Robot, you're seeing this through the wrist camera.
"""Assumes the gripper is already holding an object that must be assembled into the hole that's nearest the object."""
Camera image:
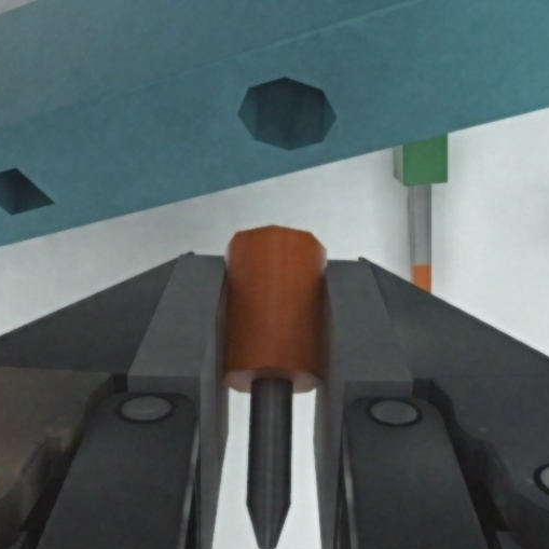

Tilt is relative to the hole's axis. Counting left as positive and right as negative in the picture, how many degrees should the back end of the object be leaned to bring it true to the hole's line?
3°
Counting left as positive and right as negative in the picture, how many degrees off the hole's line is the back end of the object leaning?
-3°
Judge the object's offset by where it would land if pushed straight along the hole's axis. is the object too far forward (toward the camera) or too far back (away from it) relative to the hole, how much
too far forward, 5 mm
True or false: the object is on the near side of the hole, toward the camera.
True
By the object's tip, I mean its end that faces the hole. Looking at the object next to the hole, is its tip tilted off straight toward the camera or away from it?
Its tip is tilted off toward the camera.
